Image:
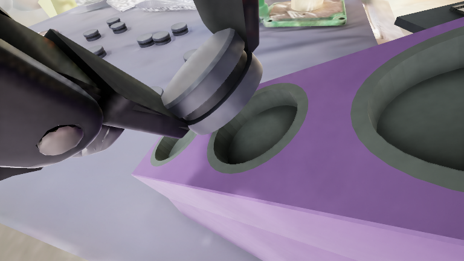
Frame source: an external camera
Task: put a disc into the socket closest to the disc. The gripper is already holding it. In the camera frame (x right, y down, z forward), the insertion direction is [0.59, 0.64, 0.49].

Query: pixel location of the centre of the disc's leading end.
(226, 97)
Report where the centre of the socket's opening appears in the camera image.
(251, 123)
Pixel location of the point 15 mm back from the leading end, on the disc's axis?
(194, 68)
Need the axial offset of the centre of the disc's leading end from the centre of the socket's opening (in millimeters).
14 mm
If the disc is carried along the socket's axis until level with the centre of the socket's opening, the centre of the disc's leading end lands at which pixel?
(247, 123)
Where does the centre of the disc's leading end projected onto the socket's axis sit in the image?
(229, 97)
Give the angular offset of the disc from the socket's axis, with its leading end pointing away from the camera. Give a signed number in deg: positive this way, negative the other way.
1
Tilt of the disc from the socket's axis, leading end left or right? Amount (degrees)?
Right, 6°
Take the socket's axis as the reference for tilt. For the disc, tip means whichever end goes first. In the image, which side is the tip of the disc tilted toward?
Right
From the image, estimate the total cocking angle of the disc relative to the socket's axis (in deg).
6°
